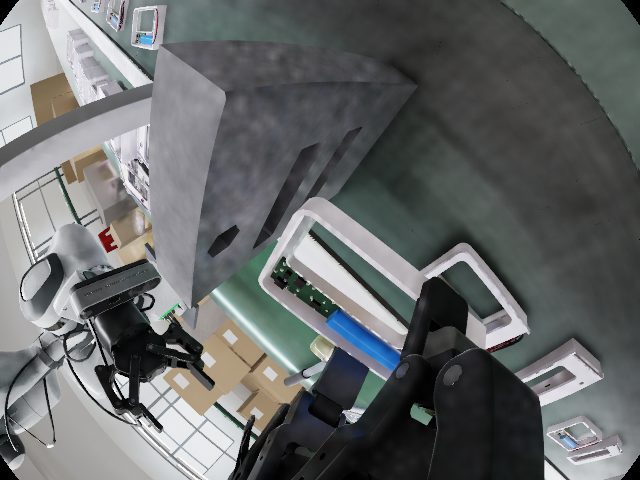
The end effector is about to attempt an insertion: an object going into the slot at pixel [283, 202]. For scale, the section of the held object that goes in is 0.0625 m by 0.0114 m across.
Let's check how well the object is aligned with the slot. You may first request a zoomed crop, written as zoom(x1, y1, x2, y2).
zoom(120, 90, 490, 460)
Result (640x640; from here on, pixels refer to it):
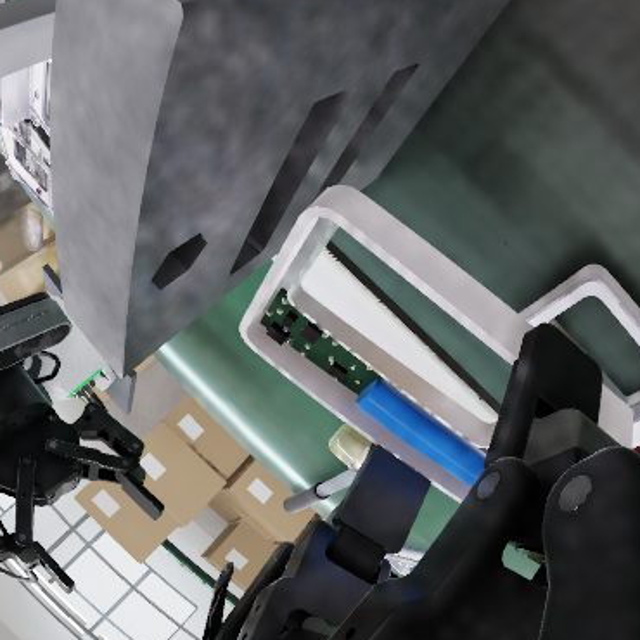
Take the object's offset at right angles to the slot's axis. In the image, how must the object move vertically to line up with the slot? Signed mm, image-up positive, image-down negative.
+14.4 mm
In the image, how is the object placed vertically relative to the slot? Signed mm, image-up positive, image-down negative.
-14.4 mm
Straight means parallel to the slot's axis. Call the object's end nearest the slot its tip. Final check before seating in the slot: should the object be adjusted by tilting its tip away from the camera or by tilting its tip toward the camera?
It should be adjusted by tilting its tip 4° away from the camera.
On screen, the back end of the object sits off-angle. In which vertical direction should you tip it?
Down
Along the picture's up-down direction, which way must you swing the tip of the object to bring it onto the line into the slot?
Upward
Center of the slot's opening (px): (282, 194)
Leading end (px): (276, 266)
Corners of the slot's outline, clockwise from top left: (314, 102), (358, 84), (263, 251), (227, 278)
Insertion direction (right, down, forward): [-0.73, -0.68, 0.07]
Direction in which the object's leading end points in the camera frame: [-0.80, -0.60, 0.00]
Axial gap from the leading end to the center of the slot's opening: 11.9 mm
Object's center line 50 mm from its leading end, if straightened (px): (418, 399)
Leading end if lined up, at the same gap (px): (314, 224)
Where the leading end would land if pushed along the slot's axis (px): (243, 234)
